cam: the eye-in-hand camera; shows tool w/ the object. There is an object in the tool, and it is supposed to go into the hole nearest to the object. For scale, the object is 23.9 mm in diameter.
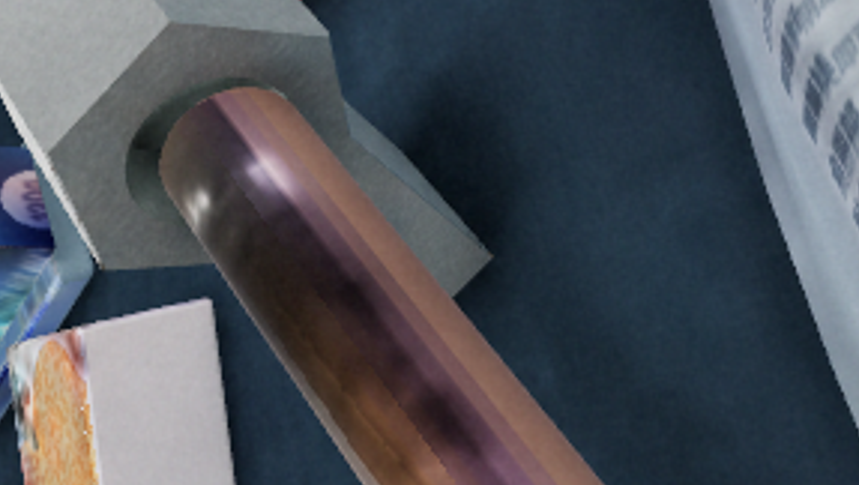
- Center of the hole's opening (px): [215, 155]
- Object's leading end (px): [230, 148]
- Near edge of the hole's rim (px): [171, 96]
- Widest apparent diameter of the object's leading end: 153 px
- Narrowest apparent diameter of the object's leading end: 115 px
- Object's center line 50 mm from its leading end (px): [385, 356]
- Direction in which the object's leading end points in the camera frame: [-0.58, -0.65, 0.50]
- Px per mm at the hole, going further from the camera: 4.8
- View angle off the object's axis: 42.6°
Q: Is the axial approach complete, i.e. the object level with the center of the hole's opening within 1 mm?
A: Yes
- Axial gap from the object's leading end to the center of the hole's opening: 0 mm
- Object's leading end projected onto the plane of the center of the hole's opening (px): [229, 146]
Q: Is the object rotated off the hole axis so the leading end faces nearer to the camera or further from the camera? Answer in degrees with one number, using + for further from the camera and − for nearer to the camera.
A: 0.9
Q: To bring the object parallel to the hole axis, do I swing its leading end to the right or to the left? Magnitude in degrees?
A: Left, 0.2°
